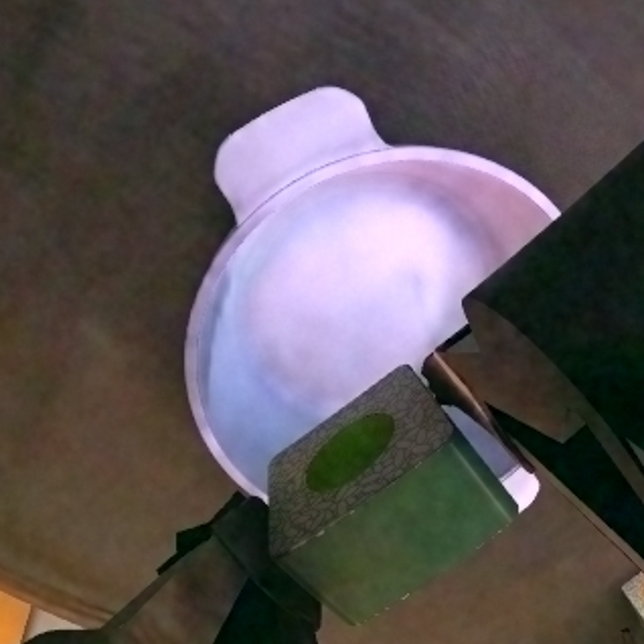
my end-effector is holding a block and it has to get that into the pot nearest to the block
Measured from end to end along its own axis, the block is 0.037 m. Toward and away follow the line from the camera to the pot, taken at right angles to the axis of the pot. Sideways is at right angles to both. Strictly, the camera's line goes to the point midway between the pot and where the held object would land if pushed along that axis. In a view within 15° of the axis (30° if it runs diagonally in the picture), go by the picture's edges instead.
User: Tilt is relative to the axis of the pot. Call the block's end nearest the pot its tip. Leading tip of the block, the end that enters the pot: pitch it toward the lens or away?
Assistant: Toward the lens
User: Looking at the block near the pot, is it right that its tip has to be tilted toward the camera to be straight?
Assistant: Yes
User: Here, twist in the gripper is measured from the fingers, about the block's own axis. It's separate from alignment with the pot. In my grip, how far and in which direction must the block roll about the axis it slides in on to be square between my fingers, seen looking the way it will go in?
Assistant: 3° counterclockwise
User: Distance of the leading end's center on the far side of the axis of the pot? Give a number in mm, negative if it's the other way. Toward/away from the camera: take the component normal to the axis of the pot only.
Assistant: -7.3
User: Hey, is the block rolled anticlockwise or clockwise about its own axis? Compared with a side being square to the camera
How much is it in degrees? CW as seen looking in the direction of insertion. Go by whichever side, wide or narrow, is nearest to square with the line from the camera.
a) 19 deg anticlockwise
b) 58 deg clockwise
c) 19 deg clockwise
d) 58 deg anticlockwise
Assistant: a
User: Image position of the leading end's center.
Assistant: (364, 445)
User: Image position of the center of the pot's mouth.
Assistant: (408, 370)
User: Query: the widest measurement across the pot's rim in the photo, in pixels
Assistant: 403 px
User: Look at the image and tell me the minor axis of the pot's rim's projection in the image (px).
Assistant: 349 px
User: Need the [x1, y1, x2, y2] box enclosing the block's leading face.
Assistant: [268, 361, 457, 521]
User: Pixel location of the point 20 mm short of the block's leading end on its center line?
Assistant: (381, 491)
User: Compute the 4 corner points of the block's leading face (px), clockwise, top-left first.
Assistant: (268, 459), (403, 361), (457, 429), (328, 521)
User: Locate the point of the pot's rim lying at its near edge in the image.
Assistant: (330, 177)
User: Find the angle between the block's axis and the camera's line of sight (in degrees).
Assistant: 27 deg
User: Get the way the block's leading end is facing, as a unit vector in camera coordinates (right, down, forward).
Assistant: [-0.14, -0.09, 0.99]
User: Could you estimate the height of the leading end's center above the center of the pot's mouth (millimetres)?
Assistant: 34.2 mm
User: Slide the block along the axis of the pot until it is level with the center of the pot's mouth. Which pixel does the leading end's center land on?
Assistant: (341, 373)
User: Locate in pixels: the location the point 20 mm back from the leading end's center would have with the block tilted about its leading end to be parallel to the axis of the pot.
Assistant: (384, 504)
